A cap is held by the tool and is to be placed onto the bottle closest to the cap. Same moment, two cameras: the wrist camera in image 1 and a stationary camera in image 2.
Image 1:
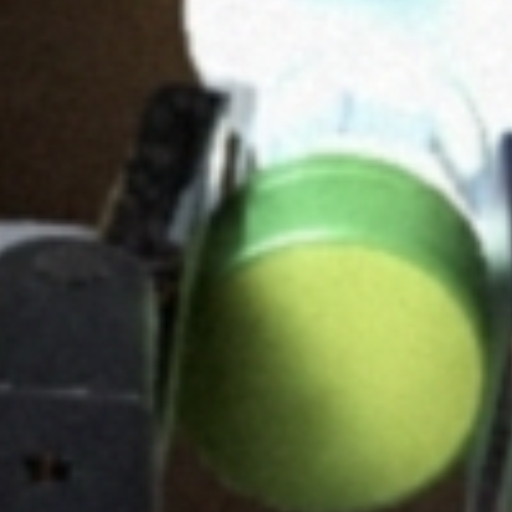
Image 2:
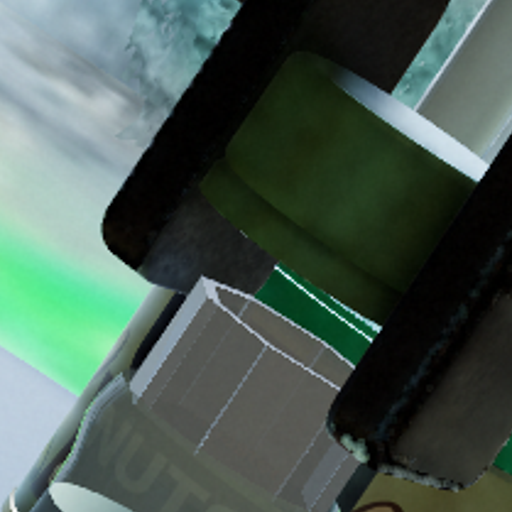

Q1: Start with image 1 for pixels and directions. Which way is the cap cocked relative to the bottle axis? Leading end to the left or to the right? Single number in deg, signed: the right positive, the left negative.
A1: -0.3
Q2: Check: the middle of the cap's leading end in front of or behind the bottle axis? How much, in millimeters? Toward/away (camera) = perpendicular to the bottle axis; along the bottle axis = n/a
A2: 1.7 mm behind
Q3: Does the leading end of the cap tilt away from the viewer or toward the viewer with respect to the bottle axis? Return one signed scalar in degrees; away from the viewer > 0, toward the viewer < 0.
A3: 0.7
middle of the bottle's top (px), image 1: [360, 242]
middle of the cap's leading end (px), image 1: [338, 292]
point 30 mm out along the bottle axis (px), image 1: [347, 408]
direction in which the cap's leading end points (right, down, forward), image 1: [-0.05, -0.35, 0.93]
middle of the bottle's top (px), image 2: [297, 344]
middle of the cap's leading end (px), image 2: [321, 268]
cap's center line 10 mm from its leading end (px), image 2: [381, 180]
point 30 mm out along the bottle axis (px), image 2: [475, 80]
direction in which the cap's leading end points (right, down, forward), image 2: [-0.57, 0.82, 0.07]
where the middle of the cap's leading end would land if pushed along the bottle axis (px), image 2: [277, 332]
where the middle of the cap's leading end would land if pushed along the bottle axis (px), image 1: [342, 256]
